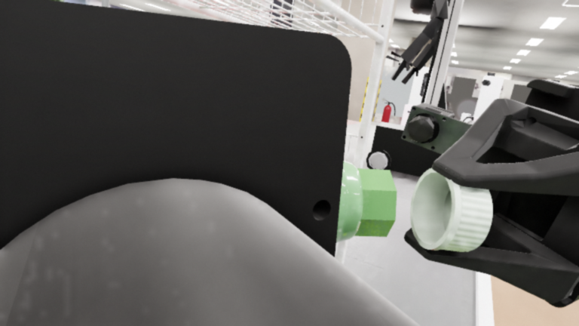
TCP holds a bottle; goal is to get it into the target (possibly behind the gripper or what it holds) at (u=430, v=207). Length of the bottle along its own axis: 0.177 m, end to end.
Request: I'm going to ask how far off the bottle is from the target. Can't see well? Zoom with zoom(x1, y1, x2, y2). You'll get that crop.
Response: zoom(300, 130, 490, 320)
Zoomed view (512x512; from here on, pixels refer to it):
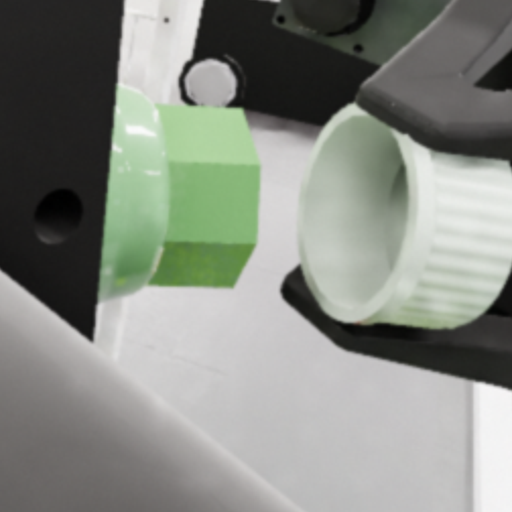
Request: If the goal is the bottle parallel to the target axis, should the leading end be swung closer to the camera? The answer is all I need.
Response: no
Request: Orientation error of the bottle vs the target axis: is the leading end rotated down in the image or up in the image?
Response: up
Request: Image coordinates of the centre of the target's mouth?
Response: (352, 210)
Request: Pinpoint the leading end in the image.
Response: (224, 194)
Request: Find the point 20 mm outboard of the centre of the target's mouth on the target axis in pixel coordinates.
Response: (223, 194)
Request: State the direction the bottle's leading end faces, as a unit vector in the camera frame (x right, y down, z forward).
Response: [0.99, 0.05, 0.12]
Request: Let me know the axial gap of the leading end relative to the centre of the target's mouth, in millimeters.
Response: 20
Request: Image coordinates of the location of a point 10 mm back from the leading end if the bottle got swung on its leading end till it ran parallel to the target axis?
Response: (157, 185)
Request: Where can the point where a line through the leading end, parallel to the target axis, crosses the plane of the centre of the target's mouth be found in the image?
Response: (350, 209)
